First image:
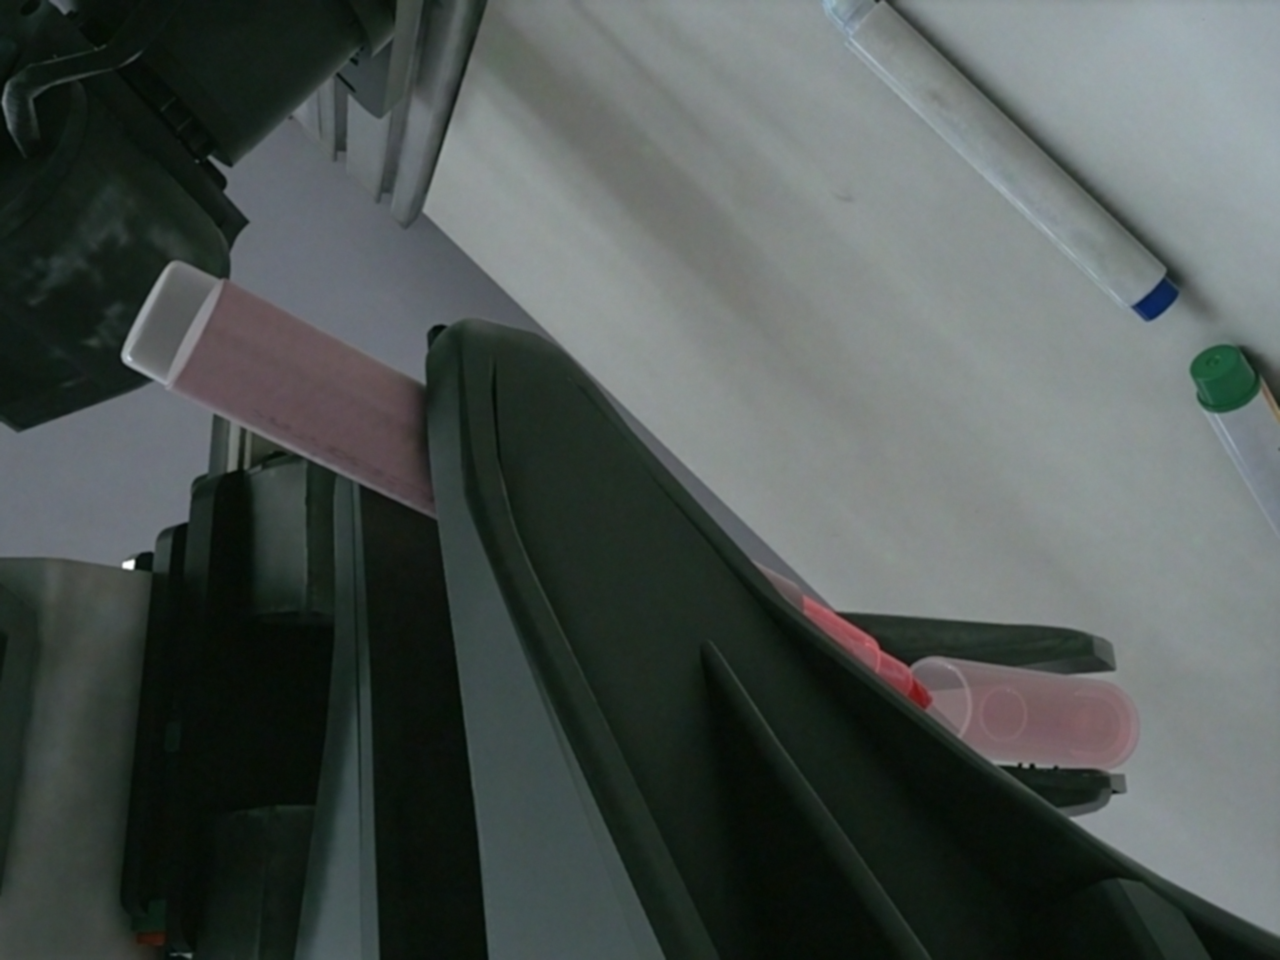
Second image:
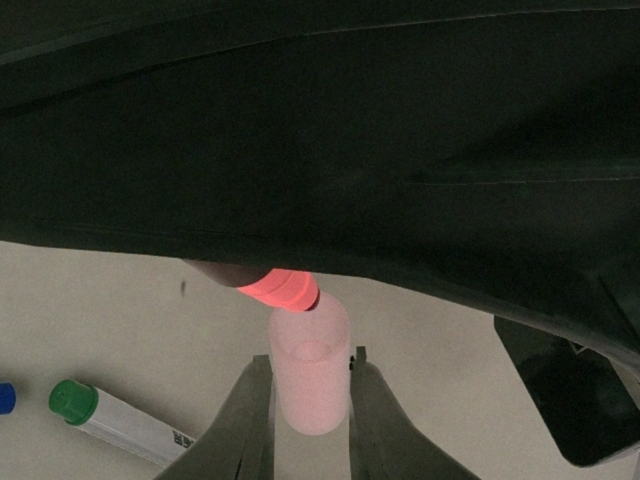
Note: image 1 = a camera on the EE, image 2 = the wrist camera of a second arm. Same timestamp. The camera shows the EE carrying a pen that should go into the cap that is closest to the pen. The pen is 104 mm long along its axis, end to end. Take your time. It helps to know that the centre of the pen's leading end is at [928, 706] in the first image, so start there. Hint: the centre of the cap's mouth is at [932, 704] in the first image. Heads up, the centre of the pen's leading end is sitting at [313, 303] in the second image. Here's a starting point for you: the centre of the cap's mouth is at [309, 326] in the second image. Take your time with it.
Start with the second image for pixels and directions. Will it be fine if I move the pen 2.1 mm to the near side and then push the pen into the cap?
Not yet. Swing the pen's back end 17 degrees right and 6 degrees to the far side, pivoting on its leading end. Then make that move, and push it straight in.
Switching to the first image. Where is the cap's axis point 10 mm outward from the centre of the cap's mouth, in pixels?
[884, 698]
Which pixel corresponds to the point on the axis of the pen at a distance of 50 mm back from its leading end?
[612, 547]
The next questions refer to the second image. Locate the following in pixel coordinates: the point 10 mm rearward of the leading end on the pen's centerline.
[290, 284]
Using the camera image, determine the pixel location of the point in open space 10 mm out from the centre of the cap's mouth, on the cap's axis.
[307, 299]
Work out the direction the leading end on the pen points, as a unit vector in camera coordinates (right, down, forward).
[0.30, 0.35, 0.89]
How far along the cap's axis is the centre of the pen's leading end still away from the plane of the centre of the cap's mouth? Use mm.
3.8 mm
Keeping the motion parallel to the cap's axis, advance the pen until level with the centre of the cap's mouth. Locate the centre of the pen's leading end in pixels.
[313, 313]
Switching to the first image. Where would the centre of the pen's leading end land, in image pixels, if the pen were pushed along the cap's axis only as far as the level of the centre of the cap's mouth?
[946, 708]
